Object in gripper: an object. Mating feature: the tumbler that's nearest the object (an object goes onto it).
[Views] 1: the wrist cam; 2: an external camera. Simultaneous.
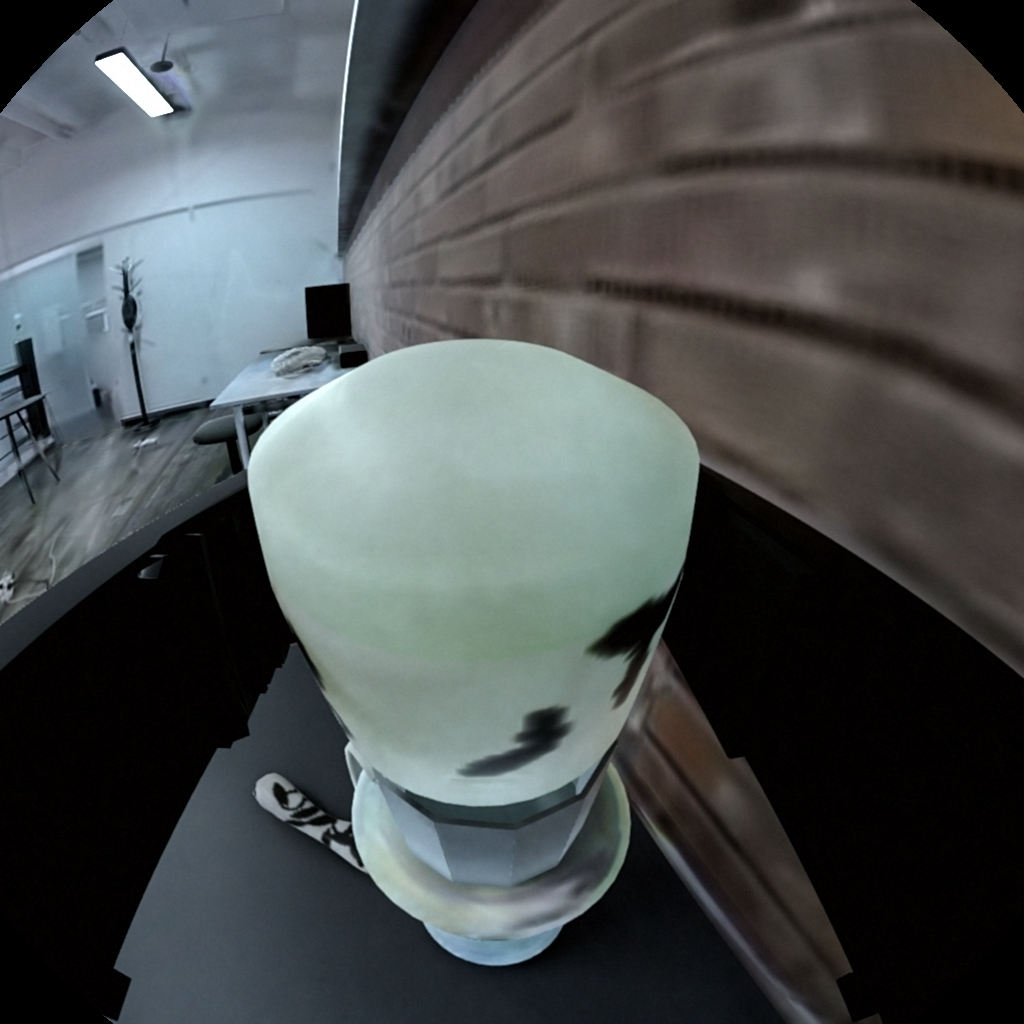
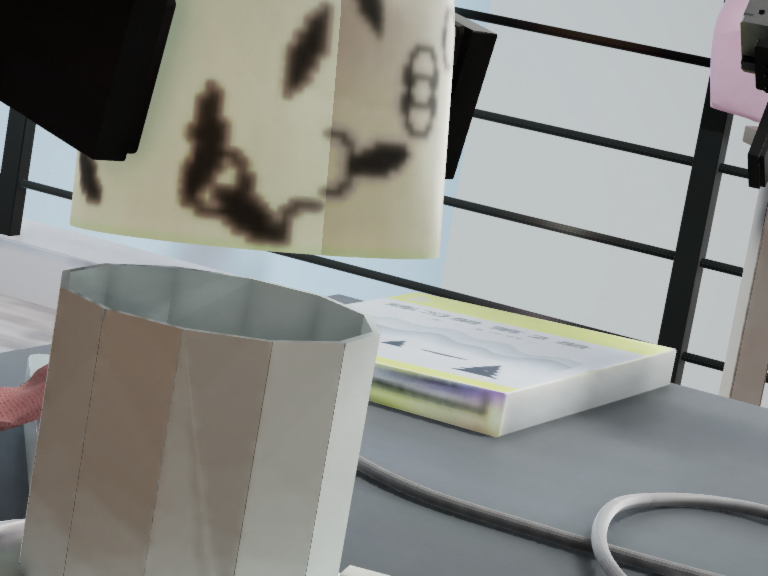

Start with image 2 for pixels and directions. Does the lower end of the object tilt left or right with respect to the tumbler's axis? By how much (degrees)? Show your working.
Lower end at (255, 239)
30 mm back along its center line: (270, 69)
If it were straight, that would be at (282, 72)
The difference has a component of 12.7 px left
At about 5.73 px/mm, that's 12.7 / 5.73 = 2.2 mm
Its top leans asin(2.2 / 30) = 4° that way, so its lower end points right
Answer: 4° right
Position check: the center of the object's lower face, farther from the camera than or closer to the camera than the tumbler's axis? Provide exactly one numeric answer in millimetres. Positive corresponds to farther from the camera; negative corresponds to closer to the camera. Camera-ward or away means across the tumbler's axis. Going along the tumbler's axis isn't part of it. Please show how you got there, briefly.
Image 2: lower end at (255, 239), tumbler at (220, 301)
Image 1: lower end at (481, 657), tumbler at (488, 710)
Let g be the gap along the axis, d the offset away from image 2's camera, and s the offset to the right in image 2
s ≈ 4.4 mm
In image 2 it looks 11.8 mm out along the axis: 0.98 g + 0.19 d = 11.8
In image 1 it looks 11.5 mm out along the axis: 0.58 g - 0.62 d + 0.53 s = 11.5
Solving: g = 12.6 mm, d = -3.0 mm
Answer: -3.0
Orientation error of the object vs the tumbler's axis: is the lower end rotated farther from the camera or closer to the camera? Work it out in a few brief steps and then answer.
If it were straight, the object would be seen about 81° from end-on
It's seen about 87° from end-on
Its top leans 87 - 81 = 6° farther from the camera, so its lower end points closer to the camera
Answer: Closer
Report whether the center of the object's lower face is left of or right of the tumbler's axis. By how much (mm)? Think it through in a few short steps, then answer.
Lower end at (255, 239), tumbler at (220, 301)
Gap along the axis ≈ 12.6 mm
Pushed straight on, it lands at (244, 308)
Its miss has a component of 24.6 px right
Scale that way ≈ 5.63 px/mm
Offset = 24.6 / 5.63 = 4.4 mm
Answer: 4.4 mm right
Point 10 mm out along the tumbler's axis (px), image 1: (488, 683)
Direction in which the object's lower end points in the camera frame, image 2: [-0.09, 0.99, 0.07]
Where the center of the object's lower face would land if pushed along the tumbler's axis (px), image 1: (482, 693)
